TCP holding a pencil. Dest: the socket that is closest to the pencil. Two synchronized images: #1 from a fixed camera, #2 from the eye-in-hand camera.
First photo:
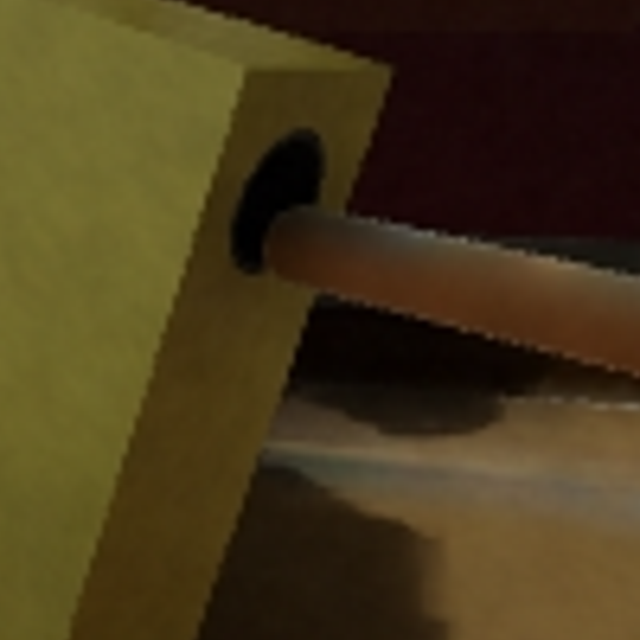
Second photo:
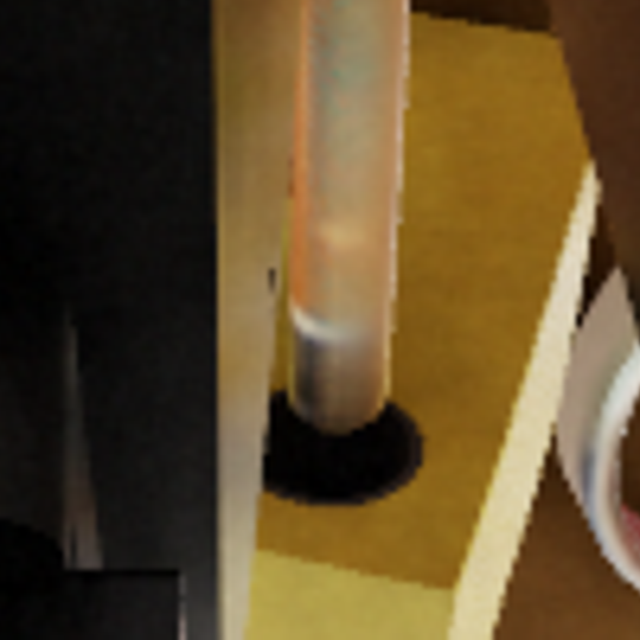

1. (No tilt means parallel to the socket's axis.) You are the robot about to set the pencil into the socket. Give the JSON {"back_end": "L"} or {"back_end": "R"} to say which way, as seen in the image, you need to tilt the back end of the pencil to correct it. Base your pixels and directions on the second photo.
{"back_end": "R"}

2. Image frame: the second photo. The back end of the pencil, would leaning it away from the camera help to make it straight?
Yes

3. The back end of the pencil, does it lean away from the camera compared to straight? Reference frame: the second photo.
No

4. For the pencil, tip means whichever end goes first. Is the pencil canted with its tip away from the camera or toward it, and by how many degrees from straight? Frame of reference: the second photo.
Tip away from the camera, 9°

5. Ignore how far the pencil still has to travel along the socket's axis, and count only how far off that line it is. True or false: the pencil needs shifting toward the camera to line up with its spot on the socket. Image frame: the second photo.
True
